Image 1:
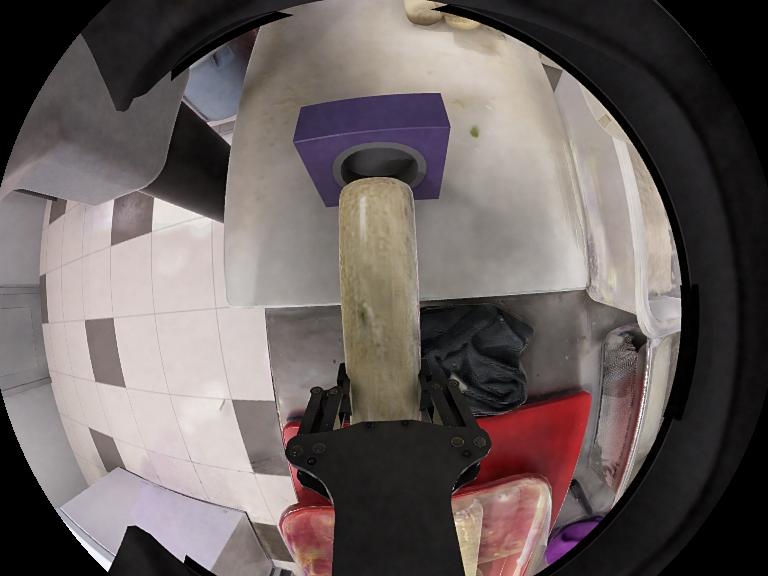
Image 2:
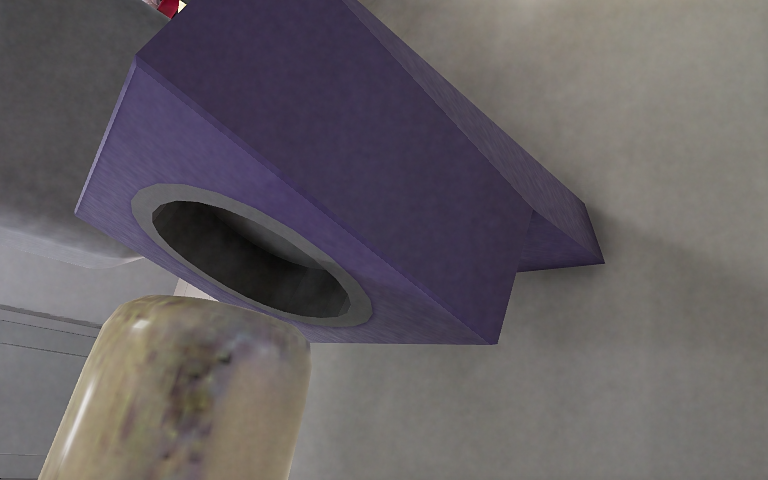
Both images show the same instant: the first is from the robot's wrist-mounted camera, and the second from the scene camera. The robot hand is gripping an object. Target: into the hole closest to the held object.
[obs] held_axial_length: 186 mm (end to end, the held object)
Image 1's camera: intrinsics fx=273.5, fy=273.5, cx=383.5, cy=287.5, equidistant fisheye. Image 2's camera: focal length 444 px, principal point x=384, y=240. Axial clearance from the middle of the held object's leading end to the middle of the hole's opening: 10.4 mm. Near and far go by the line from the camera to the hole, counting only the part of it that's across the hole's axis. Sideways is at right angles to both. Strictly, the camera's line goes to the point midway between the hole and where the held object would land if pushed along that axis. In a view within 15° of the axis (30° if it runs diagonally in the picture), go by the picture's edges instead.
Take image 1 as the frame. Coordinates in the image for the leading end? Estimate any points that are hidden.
x=376, y=185
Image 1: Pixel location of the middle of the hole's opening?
x=379, y=171
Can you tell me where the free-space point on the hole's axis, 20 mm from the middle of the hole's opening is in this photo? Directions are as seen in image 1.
x=380, y=197
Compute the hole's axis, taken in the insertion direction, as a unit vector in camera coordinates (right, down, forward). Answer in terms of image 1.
[-0.04, -0.96, 0.26]
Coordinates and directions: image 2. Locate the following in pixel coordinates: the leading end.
x=223, y=309
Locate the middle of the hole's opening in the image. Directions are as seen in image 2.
x=250, y=267
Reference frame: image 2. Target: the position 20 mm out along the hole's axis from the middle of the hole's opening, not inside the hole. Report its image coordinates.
x=201, y=348
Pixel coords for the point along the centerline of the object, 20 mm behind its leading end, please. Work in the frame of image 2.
x=194, y=404
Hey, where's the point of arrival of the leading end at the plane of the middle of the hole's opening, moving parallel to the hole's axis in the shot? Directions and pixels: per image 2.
x=247, y=270
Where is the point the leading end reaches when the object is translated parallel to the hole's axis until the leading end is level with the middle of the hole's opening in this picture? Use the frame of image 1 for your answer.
x=375, y=172
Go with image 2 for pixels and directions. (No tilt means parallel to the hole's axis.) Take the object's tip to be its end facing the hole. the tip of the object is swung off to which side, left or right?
left
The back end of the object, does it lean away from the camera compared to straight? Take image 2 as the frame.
Yes
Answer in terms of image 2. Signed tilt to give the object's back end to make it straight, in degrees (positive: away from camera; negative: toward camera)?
-5°
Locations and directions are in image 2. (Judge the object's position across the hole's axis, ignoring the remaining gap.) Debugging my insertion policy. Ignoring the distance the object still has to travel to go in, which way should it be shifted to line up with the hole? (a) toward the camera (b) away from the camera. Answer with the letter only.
a
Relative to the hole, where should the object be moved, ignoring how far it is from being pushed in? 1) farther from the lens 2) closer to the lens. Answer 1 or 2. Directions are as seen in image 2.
2
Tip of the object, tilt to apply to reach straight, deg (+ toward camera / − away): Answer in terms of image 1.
-15°
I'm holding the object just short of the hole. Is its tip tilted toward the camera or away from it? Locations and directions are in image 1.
Toward the camera.
